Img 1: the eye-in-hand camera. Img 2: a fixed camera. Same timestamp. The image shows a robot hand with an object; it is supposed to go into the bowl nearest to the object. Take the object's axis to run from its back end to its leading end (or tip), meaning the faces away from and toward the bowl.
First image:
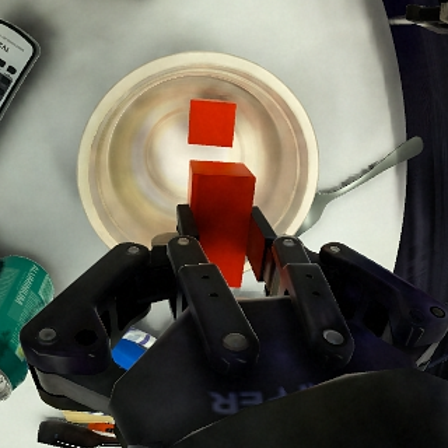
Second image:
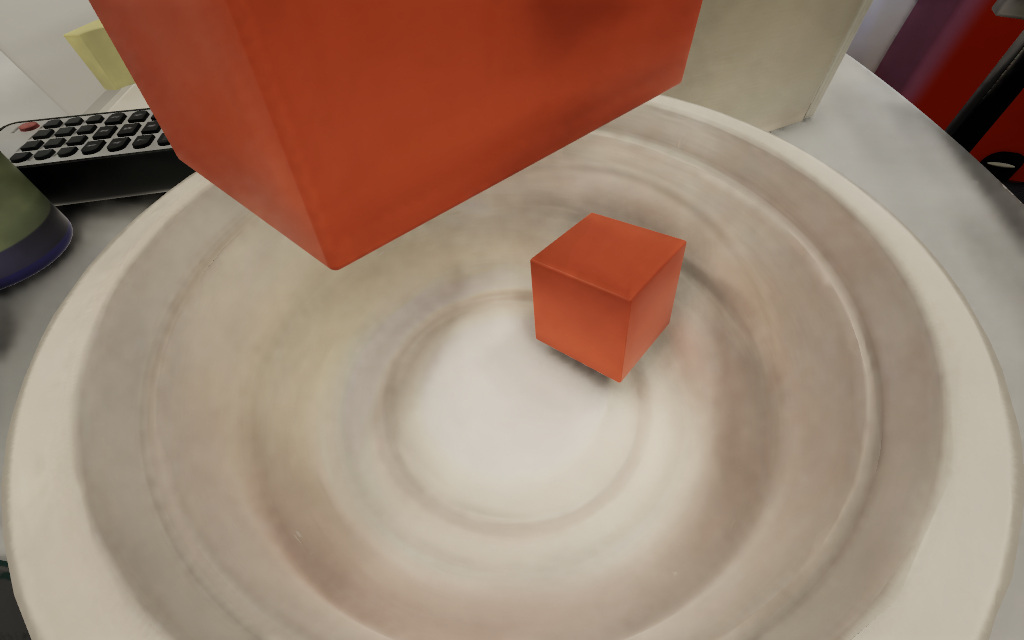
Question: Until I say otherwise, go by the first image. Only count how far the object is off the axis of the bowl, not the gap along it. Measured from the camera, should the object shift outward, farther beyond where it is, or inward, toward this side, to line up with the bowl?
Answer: Inward
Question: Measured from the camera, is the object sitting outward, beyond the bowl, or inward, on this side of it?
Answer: Outward
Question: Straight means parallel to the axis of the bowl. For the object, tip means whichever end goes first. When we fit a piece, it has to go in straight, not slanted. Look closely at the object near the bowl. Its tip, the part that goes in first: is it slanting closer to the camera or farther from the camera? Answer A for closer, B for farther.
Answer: B
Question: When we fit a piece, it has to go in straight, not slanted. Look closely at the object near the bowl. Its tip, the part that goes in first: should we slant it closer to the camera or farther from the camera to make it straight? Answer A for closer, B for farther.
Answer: A
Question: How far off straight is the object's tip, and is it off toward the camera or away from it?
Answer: 5°, away from the camera
